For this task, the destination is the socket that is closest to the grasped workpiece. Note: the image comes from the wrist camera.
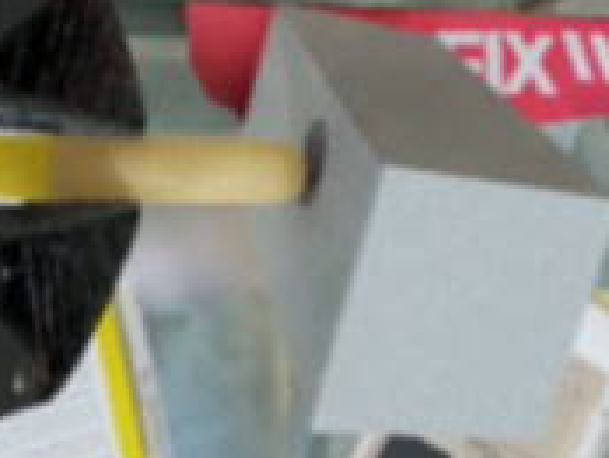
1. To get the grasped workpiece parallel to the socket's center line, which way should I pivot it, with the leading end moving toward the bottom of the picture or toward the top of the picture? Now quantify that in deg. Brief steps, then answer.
Leading end at [298, 171]
50 mm back along its center line: [42, 167]
If it were straight, that would be at [46, 135]
The difference has a component of 32.0 px toward the bottom of the picture
At about 5.31 px/mm, that's 32.0 / 5.31 = 6.0 mm
Its back end leans asin(6.0 / 50) = 7° that way, so its leading end points toward the top of the picture
So: 7° down
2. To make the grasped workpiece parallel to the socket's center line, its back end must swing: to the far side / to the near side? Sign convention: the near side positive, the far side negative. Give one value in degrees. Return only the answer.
-3
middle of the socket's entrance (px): [311, 162]
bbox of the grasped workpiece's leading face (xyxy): [290, 146, 306, 197]
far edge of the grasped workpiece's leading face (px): [290, 170]
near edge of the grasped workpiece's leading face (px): [306, 173]
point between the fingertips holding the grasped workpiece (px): [120, 169]
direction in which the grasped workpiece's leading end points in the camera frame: [0.88, 0.07, 0.47]
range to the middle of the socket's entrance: 21.2 cm
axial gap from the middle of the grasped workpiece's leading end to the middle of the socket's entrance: 2.0 mm
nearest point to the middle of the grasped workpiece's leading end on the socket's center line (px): [302, 161]
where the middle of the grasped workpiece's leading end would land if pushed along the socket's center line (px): [307, 173]
